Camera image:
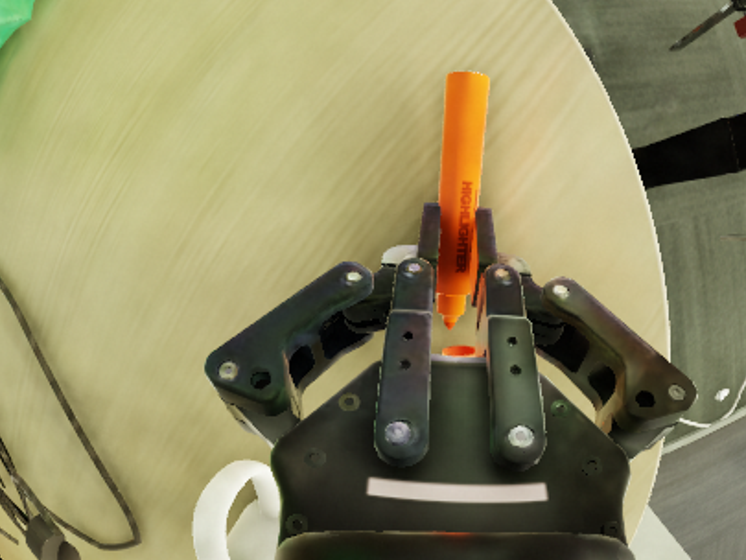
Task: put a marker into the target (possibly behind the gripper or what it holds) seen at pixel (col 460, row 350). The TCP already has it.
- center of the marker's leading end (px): [449, 331]
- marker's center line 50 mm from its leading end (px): [457, 214]
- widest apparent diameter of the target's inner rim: 28 px
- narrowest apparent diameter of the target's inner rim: 9 px
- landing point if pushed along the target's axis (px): [449, 351]
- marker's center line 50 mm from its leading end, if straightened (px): [446, 213]

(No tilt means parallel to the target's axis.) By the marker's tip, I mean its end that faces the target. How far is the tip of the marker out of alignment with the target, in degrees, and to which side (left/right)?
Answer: 5.0 degrees, left

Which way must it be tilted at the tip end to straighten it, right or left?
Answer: right

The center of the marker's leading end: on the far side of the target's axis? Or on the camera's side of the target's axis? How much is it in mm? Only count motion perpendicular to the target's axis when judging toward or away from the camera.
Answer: Hard to tell from this view: somewhere between 6.0 mm to the camera's side and 5.0 mm to the far side. A closer look or another angle would help.
